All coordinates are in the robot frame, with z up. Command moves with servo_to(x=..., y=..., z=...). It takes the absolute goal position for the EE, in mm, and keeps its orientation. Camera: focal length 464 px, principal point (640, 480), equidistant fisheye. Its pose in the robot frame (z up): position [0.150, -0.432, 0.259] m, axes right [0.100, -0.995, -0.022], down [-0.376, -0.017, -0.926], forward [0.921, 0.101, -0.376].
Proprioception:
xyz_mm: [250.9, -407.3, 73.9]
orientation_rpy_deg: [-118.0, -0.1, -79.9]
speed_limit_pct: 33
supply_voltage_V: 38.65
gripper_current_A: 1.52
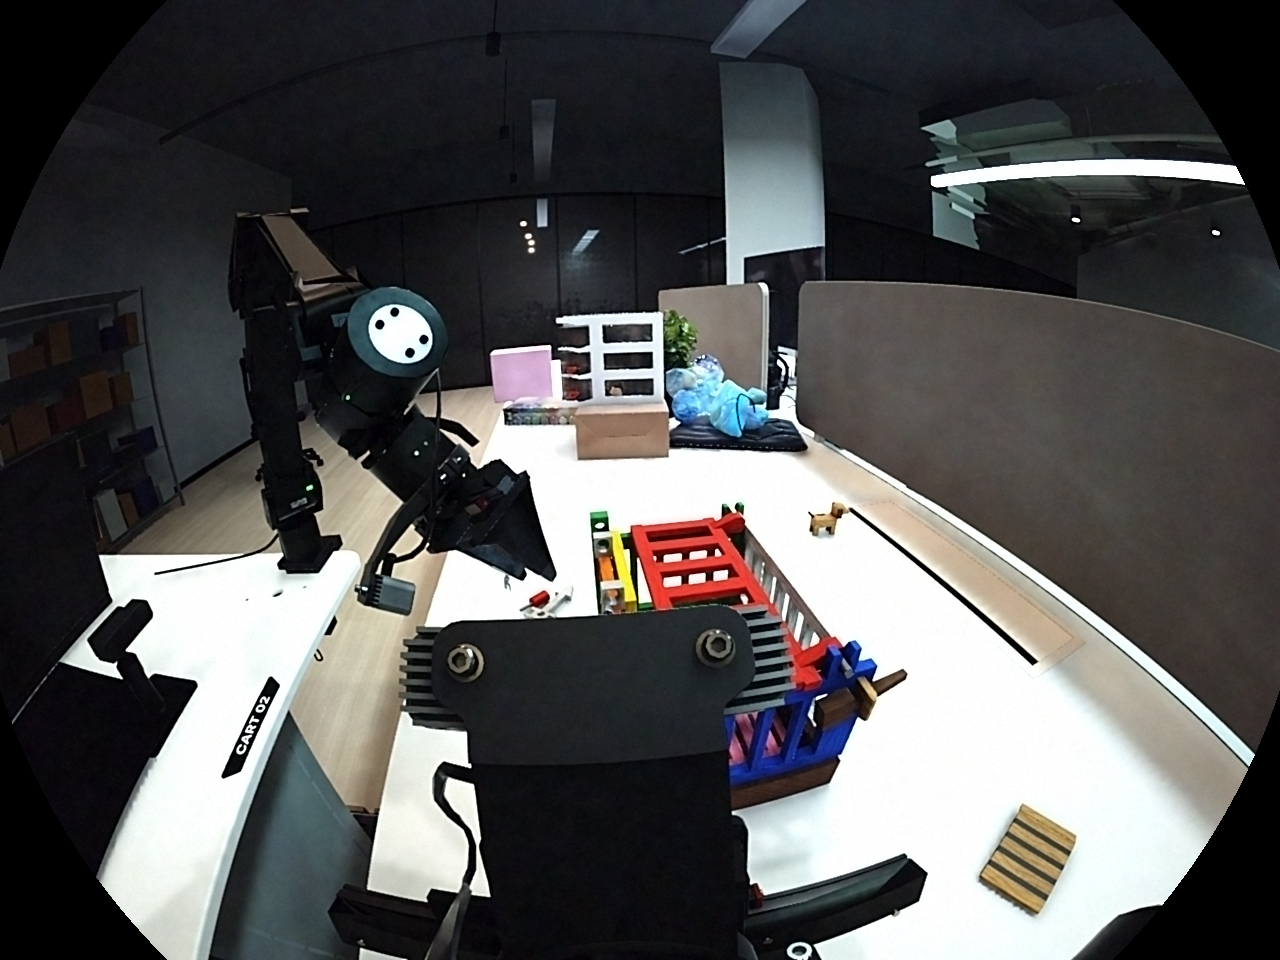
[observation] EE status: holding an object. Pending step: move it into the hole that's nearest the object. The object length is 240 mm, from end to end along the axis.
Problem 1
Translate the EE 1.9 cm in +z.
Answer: servo_to(x=250.9, y=-407.3, z=92.9)
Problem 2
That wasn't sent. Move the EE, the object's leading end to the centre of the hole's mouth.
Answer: servo_to(x=255.5, y=-410.4, z=78.4)
